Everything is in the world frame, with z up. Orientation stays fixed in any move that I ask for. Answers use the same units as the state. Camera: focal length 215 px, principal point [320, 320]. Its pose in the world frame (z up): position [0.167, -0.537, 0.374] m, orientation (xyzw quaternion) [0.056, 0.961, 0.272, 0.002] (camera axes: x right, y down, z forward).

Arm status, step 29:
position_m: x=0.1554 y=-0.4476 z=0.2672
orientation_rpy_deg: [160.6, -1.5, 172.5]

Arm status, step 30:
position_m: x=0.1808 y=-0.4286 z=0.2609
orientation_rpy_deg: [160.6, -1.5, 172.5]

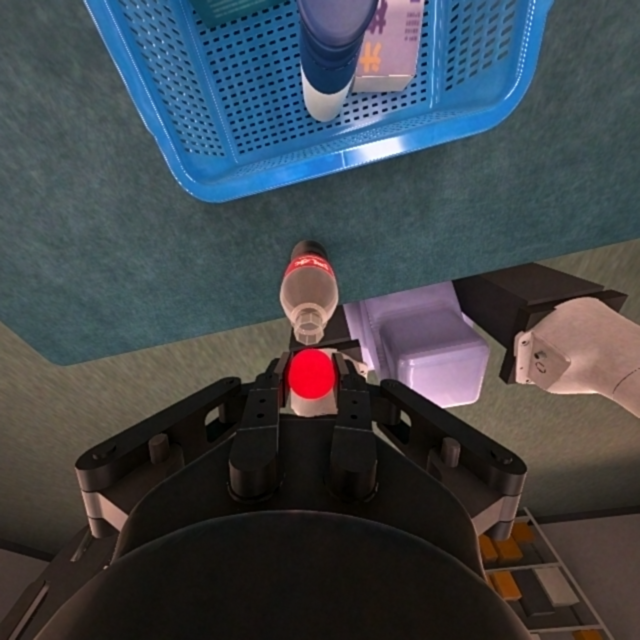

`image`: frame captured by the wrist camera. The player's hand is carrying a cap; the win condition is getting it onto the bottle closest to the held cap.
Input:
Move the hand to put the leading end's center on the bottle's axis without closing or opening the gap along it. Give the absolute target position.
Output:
x=0.1824 y=-0.4364 z=0.2609
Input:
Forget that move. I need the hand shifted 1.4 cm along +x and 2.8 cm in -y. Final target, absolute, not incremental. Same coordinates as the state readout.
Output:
x=0.1948 y=-0.4566 z=0.2609
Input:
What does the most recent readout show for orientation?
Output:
[160.6, -1.5, 172.5]
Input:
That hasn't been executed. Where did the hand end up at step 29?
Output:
x=0.1554 y=-0.4476 z=0.2672
